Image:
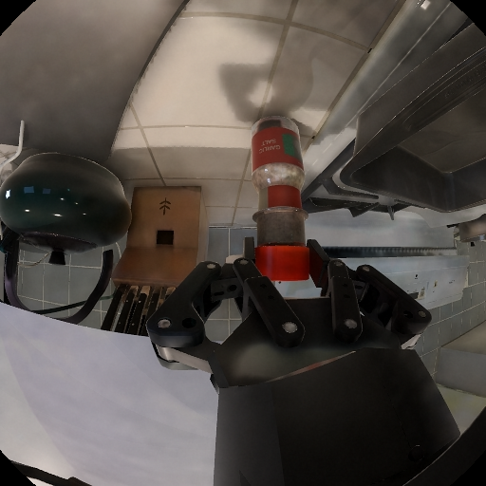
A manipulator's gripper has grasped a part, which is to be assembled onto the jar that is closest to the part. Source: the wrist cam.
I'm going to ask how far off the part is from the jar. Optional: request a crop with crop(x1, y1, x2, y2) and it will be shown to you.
crop(230, 210, 330, 310)
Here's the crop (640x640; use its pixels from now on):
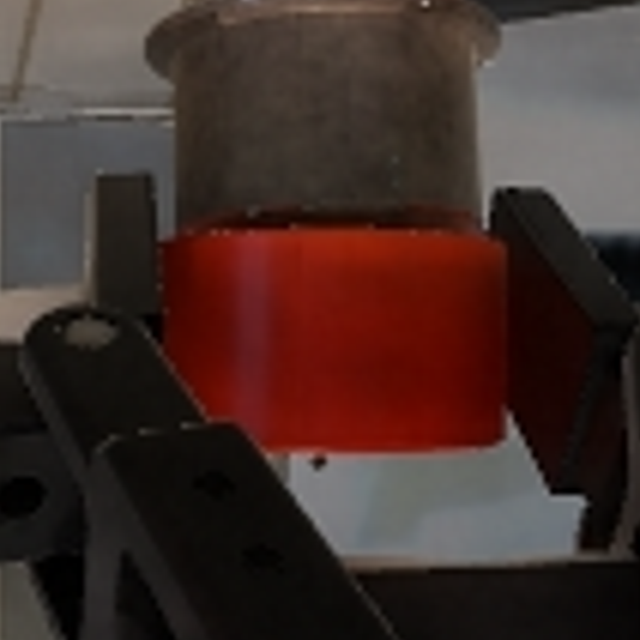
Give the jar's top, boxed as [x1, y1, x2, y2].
[174, 203, 484, 257]
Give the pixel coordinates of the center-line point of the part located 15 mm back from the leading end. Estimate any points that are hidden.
[326, 372]
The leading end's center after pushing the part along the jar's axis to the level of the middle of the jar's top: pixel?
[327, 230]
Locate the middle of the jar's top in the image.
[330, 233]
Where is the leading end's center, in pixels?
[327, 246]
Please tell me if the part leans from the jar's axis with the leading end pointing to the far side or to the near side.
Near side
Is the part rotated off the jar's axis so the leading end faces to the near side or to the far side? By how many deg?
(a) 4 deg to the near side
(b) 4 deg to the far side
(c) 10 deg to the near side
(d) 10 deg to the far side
a
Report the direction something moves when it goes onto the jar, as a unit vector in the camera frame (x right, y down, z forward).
[0.00, -0.98, 0.19]
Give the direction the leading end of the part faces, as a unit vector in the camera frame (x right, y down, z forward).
[0.02, -0.99, 0.12]
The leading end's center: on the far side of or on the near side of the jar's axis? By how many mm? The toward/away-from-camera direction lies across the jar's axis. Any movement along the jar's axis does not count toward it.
Unclear from this view: probably between 12 mm to the near side and 6 mm to the far side. I'd look again from closer, or from another side.
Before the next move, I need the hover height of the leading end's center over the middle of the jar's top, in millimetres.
2
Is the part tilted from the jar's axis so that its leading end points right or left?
Right
